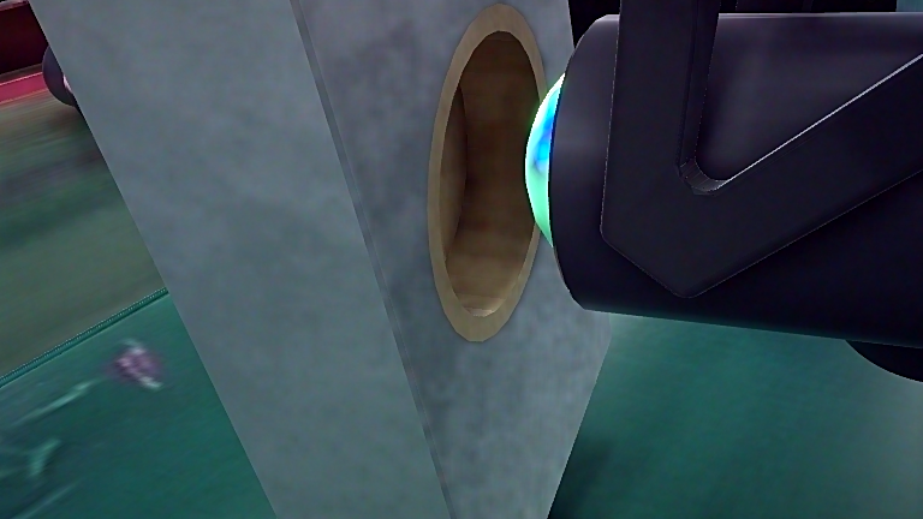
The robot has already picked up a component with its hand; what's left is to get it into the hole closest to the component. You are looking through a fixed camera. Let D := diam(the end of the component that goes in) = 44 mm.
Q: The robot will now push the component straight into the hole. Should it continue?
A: Not yet. Tilt the component's rear end 4 deg away from the viewer, pivoting on its leading end. Shift the component 2.7 mm toward the bottom of the picture and 2.2 mm away from the viewer. Then guide it straight in.
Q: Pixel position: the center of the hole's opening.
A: (496, 175)
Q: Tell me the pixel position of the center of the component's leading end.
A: (536, 161)
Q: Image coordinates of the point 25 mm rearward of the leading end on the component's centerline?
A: (697, 169)
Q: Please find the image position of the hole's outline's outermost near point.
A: (440, 172)
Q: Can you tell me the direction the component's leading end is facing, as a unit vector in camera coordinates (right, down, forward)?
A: [-0.89, -0.09, 0.44]
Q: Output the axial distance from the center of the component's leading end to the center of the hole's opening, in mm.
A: 7.2
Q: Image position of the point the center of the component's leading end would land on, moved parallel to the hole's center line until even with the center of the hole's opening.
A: (493, 158)
